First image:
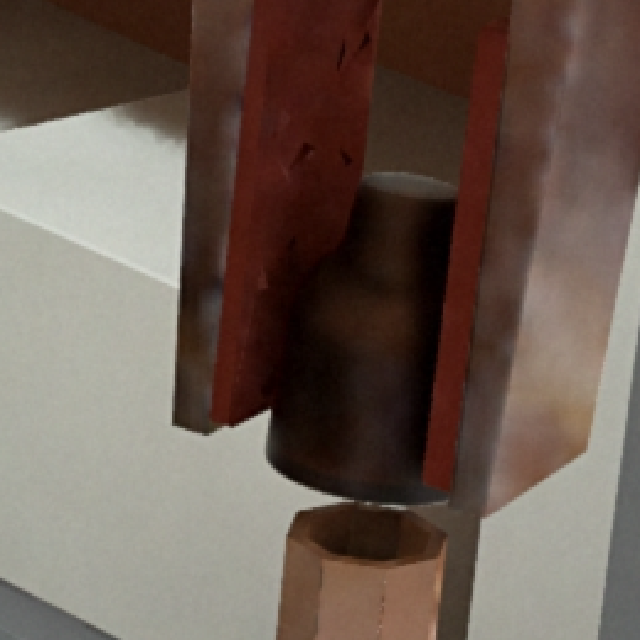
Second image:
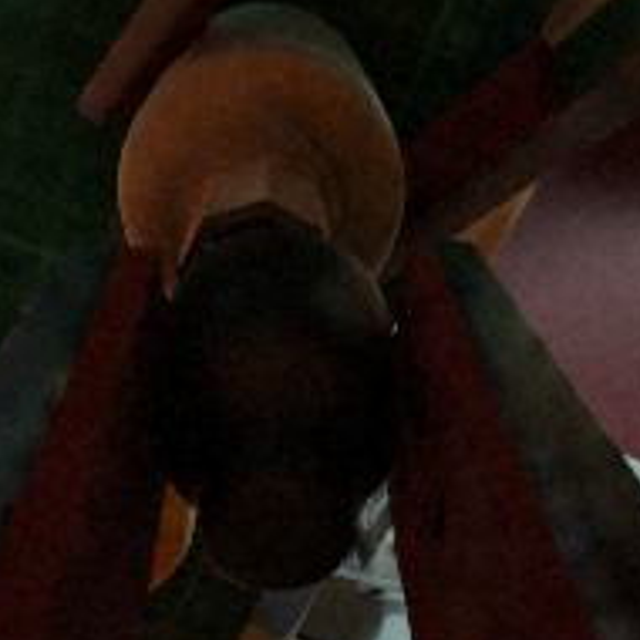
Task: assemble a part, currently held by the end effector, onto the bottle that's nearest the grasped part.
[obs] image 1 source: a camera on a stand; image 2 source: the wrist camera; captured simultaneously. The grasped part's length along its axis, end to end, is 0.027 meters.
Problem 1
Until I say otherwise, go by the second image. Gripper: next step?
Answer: Swing the part's back end 6 degrees closer to the camera, pivoting on its leading end. Move the part 2 mm left and 3 mm closer to the camera. Then push it straight on.
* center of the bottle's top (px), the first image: [367, 533]
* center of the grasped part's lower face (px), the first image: [369, 470]
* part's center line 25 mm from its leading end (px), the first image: [409, 208]
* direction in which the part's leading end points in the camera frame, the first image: [-0.17, 0.95, 0.28]
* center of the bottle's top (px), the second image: [258, 279]
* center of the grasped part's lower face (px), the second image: [276, 327]
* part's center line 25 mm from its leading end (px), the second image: [276, 518]
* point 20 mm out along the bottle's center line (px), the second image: [253, 379]
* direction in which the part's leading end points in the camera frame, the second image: [0.00, -0.56, 0.83]
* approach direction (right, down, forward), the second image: [-0.01, -0.47, 0.88]
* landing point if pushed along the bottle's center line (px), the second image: [276, 306]
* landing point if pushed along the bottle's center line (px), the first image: [364, 519]
